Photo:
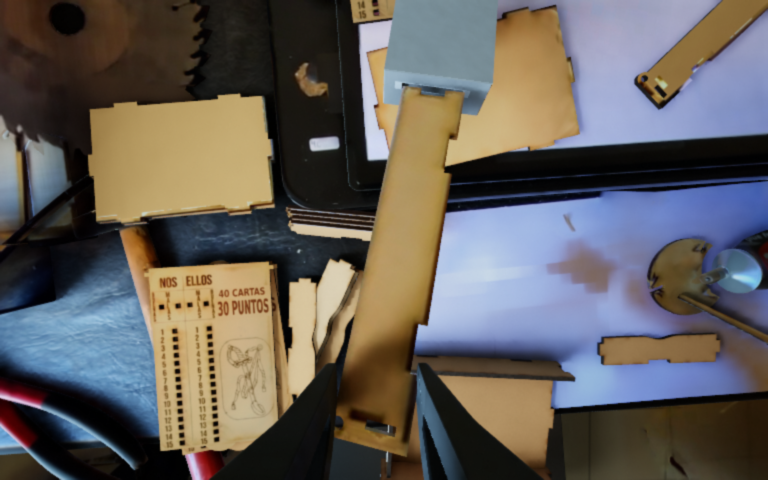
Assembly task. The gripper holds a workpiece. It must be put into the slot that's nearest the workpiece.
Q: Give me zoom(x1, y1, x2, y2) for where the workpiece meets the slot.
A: zoom(230, 0, 570, 340)
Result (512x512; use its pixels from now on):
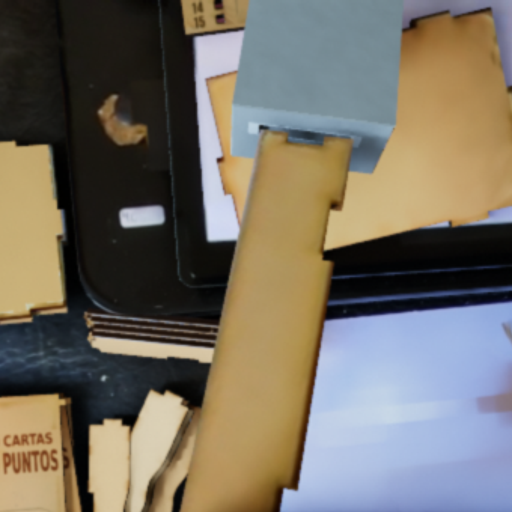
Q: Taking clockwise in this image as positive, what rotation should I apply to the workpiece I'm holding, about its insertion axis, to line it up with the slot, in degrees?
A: +6.2°
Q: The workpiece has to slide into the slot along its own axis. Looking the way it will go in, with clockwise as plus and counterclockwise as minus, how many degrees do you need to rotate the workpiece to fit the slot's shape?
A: +6.2°
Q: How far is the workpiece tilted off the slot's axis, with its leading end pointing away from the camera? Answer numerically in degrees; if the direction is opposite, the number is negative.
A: -1.7
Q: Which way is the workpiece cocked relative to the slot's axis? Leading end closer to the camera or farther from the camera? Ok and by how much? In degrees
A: closer, 1.7°
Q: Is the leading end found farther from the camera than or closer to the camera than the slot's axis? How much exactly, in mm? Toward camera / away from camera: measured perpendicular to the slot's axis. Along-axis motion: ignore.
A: closer, 3.4 mm
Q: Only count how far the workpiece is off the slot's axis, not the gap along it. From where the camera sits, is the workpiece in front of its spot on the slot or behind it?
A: in front
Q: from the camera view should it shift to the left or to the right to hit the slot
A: to the left
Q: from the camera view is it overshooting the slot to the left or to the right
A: to the right
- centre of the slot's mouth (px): (304, 134)
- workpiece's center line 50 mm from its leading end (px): (274, 307)
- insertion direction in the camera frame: [0.14, -0.96, 0.25]
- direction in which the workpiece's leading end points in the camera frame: [0.19, -0.96, 0.22]
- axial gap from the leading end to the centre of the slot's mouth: 3.8 mm
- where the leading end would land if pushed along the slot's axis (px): (307, 126)
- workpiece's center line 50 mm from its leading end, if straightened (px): (286, 307)
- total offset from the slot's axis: 3.5 mm
